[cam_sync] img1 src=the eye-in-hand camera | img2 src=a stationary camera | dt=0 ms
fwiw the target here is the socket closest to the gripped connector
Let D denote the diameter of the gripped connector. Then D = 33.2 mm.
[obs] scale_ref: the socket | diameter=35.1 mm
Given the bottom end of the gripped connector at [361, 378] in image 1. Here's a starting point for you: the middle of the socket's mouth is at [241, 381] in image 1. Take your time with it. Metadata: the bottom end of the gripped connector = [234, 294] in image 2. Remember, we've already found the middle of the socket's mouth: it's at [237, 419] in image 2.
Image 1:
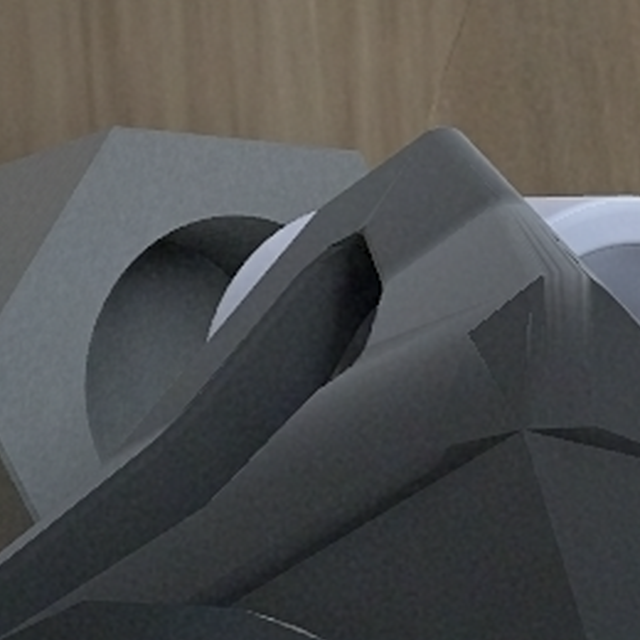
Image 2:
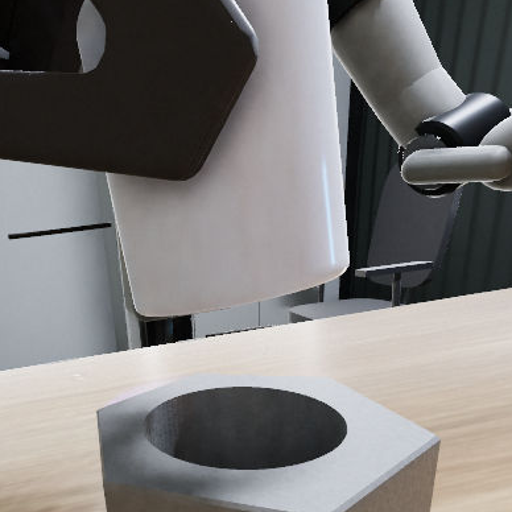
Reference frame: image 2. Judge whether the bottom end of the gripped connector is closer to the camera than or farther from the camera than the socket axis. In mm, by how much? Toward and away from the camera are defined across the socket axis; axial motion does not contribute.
0 mm
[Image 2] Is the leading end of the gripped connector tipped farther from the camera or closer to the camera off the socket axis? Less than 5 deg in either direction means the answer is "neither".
neither
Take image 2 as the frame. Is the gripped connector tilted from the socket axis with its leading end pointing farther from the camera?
no
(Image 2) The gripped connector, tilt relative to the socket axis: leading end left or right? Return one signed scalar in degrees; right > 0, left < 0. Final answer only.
+7
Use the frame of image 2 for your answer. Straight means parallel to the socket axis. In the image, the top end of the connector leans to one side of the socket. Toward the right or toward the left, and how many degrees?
Toward the left, 7°
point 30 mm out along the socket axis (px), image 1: [400, 376]
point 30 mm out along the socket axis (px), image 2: [233, 250]
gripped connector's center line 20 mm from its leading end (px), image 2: [214, 165]
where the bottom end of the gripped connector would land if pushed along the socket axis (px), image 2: [238, 420]
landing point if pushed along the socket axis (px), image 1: [243, 381]
